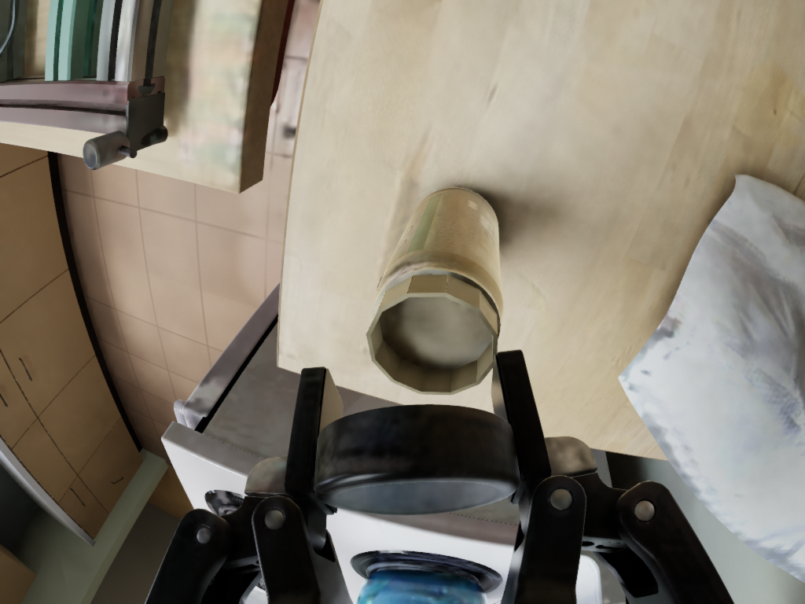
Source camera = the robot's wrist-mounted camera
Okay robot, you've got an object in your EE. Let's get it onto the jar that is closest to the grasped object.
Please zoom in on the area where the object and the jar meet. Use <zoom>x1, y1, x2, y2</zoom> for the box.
<zoom>200, 204, 600, 604</zoom>
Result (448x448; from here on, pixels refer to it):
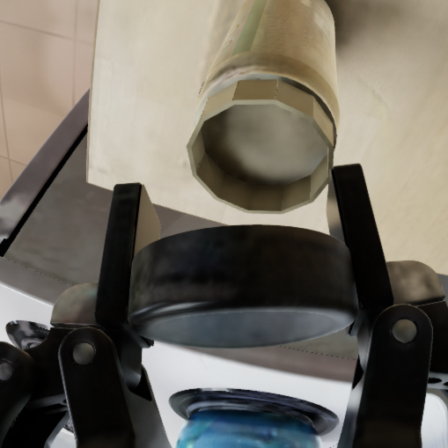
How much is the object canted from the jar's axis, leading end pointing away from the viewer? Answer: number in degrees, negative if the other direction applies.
-15
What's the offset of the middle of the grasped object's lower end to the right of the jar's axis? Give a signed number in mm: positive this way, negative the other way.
0.3
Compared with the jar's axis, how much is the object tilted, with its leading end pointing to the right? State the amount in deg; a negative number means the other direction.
-12
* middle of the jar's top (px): (259, 162)
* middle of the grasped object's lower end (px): (241, 267)
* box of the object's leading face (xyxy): [132, 218, 349, 297]
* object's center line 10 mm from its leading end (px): (243, 309)
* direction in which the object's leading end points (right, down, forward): [-0.03, -0.75, 0.66]
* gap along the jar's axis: 37.1 mm
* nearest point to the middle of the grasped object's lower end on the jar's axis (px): (240, 266)
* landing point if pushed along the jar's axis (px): (260, 163)
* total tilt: 20°
